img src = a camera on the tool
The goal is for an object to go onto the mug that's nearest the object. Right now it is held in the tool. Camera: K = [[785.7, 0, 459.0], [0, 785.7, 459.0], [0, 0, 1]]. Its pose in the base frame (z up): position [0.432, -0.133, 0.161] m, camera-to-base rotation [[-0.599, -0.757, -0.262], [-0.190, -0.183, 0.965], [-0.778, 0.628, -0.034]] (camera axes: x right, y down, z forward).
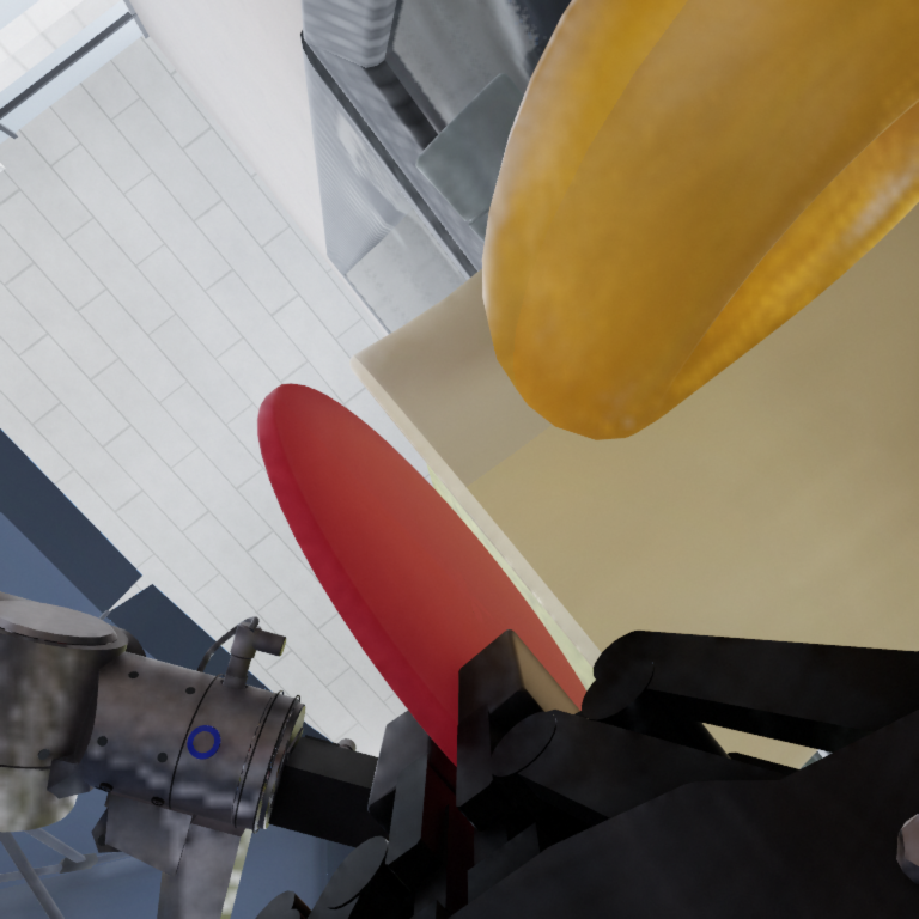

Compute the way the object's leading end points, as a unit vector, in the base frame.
[0.04, -0.14, -0.99]

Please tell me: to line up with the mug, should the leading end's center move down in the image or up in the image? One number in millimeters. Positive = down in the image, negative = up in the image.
4.1

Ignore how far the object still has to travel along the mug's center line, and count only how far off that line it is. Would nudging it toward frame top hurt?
Yes

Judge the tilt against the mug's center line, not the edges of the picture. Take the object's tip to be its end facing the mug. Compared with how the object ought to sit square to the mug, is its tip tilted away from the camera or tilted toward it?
Toward it

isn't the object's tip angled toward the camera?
yes

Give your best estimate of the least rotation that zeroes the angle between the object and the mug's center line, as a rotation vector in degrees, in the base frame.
[8, 2, 0]

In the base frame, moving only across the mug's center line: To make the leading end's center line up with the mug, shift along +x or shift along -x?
-x

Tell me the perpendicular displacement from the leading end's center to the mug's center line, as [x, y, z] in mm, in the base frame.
[-5.0, 1.2, 0.0]

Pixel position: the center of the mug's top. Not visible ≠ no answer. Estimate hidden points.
(525, 585)

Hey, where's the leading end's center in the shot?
(470, 597)

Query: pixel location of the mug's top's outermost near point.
(529, 591)

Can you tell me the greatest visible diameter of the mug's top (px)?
610 px

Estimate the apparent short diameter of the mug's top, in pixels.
5 px

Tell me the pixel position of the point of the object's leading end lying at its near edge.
(395, 647)

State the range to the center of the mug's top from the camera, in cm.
13.1 cm

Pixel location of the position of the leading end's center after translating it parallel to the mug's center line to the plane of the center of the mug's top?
(509, 565)
